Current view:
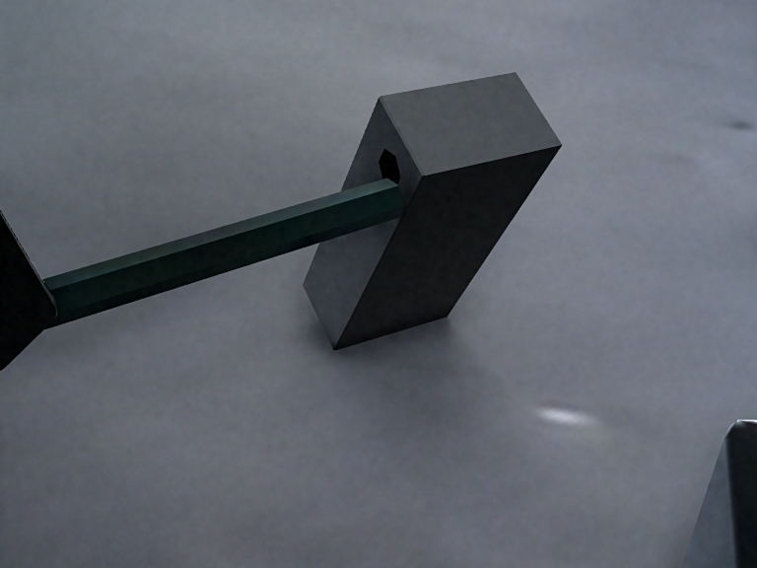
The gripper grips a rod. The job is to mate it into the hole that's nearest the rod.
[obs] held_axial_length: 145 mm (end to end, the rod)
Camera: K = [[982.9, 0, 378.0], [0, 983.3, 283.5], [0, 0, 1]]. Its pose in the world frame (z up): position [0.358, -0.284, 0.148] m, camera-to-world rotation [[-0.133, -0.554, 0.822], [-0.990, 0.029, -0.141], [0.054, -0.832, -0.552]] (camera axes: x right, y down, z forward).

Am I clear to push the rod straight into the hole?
Not yet. Swing the rod's rear end 3° up in the image, pivoting on its leading end. Move the rod 5.6 mm up in the image and 4.5 mm away from the camera. Then push it straight in.
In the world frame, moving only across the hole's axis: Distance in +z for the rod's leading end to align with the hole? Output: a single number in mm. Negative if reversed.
2.3
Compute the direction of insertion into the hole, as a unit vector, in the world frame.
[0.38, -0.93, 0.00]
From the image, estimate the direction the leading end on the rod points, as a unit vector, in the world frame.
[0.41, -0.91, 0.05]
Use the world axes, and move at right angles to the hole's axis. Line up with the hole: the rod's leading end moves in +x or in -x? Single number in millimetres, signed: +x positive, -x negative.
6.2
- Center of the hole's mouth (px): [389, 169]
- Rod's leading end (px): [393, 197]
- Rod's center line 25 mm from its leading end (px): [278, 232]
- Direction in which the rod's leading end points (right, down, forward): [0.85, -0.30, 0.44]
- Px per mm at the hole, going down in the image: 5.1
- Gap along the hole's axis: 2.9 mm
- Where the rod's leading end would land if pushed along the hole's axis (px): [406, 194]
